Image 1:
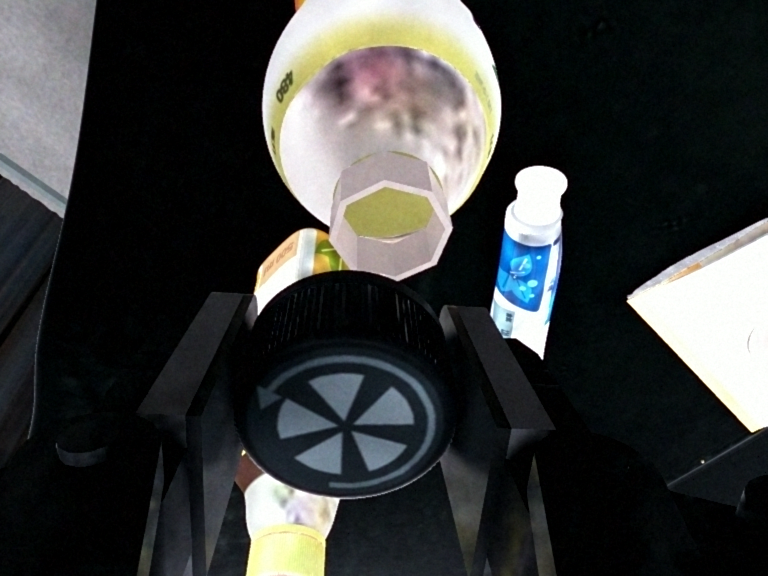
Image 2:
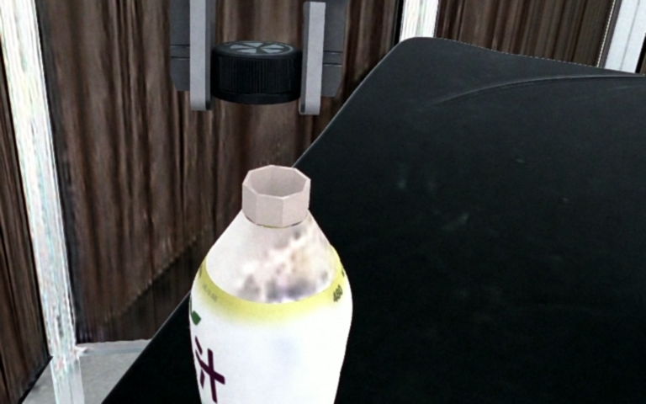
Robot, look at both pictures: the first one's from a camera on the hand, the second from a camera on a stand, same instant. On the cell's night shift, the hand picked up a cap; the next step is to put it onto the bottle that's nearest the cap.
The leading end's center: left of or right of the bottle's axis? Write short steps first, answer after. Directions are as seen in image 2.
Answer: Leading end at (256, 93), bottle at (277, 181)
Gap along the axis ≈ 35.2 mm
Pushed straight on, it lands at (255, 180)
Its miss has a component of 21.8 px left
Scale that way ≈ 2.66 px/mm
Offset = 21.8 / 2.66 = 8.2 mm
Answer: left
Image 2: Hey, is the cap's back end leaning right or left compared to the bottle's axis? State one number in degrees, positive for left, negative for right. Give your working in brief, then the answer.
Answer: Leading end at (256, 93)
10 mm back along its center line: (257, 65)
If it were straight, that would be at (257, 66)
The difference has a component of 0.3 px left
At about 2.89 px/mm, that's 0.3 / 2.89 = 0.1 mm
Its back end leans asin(0.1 / 10) = 1° that way, so its leading end points right
Answer: 1
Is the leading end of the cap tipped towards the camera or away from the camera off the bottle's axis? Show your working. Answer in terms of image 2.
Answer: If it were straight, the cap would be seen about 67° from end-on
It's seen about 76° from end-on
Its back end leans 76 - 67 = 9° away from the camera, so its leading end points towards the camera
Answer: towards
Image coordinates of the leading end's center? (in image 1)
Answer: (348, 355)
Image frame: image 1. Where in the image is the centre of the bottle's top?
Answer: (390, 234)
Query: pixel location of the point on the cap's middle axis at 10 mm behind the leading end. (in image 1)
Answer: (346, 396)
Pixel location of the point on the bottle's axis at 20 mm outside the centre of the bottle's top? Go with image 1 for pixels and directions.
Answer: (394, 297)
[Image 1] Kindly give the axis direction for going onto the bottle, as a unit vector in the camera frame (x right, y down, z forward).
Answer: [-0.03, -0.64, 0.76]
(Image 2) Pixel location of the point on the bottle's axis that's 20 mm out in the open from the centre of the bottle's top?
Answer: (278, 133)
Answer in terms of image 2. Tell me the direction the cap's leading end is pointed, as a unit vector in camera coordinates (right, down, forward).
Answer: [-0.04, 0.93, 0.37]
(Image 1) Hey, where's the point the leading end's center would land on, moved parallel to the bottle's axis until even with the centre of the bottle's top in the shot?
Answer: (351, 231)
